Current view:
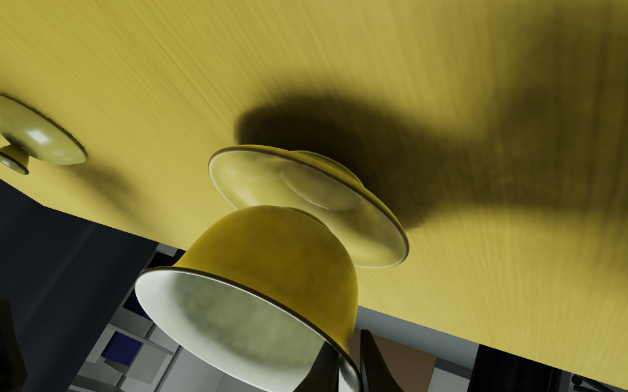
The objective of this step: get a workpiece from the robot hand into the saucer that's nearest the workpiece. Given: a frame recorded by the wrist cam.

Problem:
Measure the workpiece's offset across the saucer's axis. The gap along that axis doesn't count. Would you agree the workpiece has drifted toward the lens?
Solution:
No

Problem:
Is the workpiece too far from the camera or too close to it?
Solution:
Too far from the camera, by 4.3 mm.

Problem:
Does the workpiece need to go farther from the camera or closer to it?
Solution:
Closer to the camera, by 4.3 mm.

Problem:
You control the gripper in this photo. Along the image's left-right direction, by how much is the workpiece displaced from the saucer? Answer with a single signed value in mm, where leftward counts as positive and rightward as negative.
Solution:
-1.3 mm

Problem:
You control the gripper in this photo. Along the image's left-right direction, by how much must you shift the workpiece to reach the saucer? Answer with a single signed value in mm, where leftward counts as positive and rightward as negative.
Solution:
+1.3 mm

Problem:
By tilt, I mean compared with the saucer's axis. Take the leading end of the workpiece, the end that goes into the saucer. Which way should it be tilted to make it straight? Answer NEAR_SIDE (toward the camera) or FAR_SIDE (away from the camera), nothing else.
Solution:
NEAR_SIDE

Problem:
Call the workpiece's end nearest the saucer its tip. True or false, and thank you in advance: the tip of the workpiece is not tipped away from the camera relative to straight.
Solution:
False

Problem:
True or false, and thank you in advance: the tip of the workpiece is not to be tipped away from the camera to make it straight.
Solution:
True
